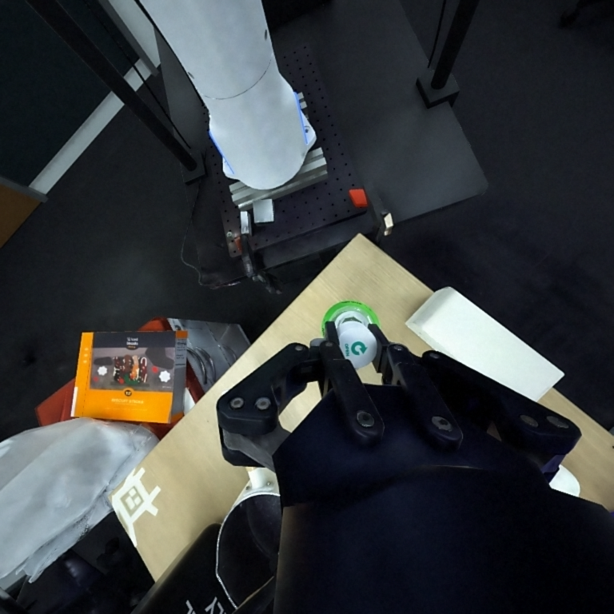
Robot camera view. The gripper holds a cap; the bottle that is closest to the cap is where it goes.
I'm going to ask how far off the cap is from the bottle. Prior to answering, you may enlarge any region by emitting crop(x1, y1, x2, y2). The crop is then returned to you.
crop(290, 310, 390, 410)
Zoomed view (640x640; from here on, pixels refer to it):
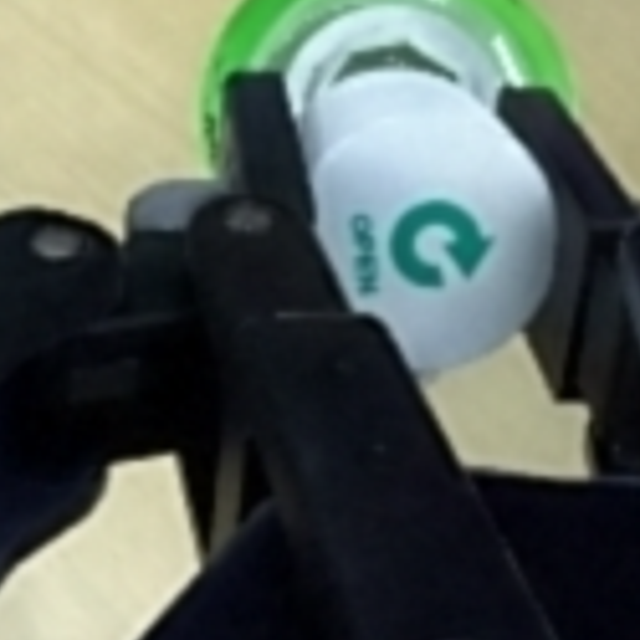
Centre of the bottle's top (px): (397, 113)
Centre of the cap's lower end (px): (390, 186)
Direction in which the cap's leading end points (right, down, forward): [0.03, -0.15, 0.99]
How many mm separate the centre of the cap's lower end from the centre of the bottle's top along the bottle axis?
Can't tell exactly from nearly end-on: roughly 2 to 21 mm. A side view would settle it.
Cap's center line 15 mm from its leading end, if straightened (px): (394, 190)
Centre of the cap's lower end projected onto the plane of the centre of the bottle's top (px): (387, 183)
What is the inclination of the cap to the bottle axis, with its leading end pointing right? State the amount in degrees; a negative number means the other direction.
-8
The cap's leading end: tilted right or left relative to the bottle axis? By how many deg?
8° left
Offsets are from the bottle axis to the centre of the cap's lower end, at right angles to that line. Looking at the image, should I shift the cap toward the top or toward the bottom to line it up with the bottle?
Shift it toward the top of the image.
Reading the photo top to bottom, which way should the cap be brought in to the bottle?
Toward the top
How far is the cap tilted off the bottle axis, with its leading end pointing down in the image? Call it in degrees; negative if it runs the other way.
-16
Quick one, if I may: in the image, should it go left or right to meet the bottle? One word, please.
right
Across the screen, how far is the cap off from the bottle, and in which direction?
2 mm to the left
